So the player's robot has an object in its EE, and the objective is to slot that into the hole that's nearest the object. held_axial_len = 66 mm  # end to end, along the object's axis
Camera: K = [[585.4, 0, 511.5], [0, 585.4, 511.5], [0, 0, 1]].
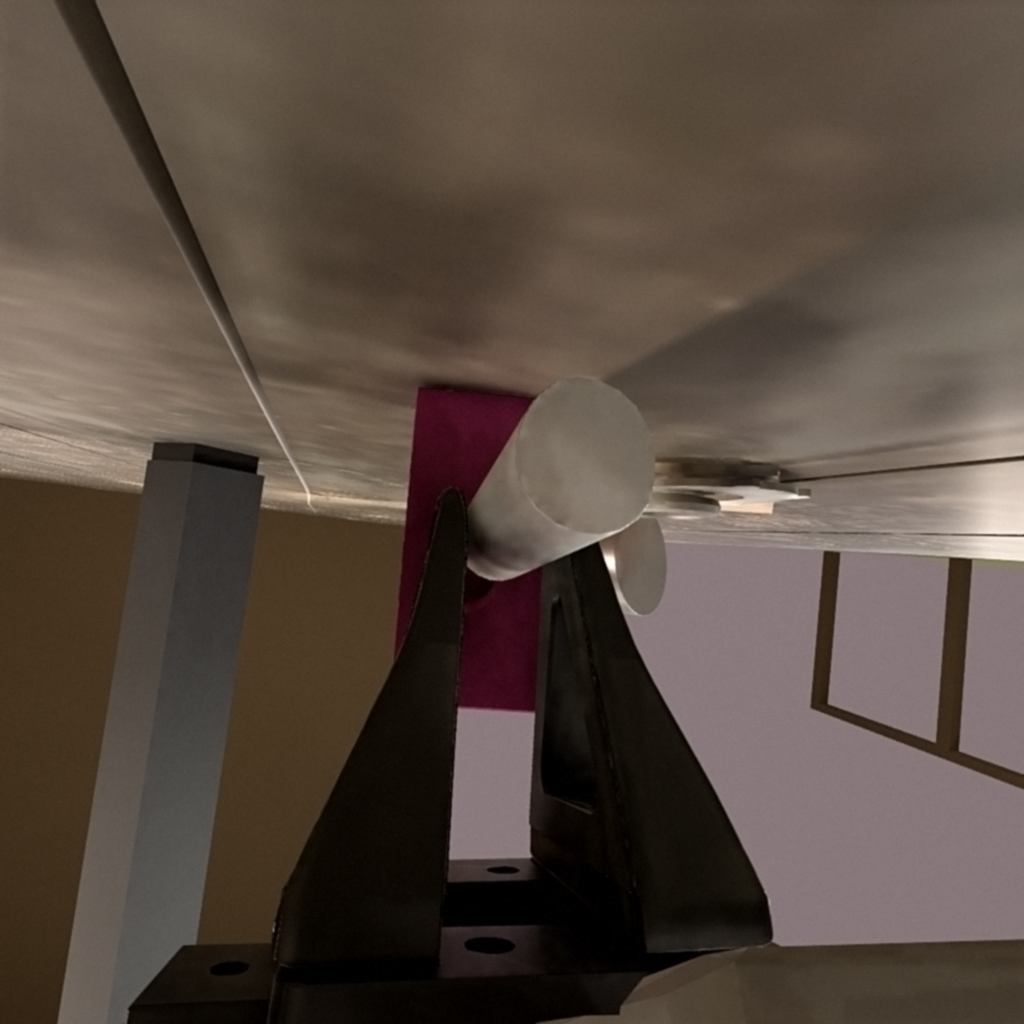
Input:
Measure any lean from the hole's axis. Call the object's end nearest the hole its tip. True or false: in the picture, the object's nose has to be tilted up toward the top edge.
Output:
True

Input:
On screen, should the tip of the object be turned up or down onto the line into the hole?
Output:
up

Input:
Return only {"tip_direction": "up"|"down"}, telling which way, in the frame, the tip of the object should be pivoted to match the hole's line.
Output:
{"tip_direction": "up"}

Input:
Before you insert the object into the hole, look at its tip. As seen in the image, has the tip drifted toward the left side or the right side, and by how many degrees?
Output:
The left side, 10 degrees

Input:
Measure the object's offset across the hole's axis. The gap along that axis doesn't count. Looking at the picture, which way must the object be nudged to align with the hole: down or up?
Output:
Down

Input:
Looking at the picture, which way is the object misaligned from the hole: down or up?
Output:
Up

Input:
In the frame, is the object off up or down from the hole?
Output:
up

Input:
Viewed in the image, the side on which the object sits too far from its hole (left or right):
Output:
Right
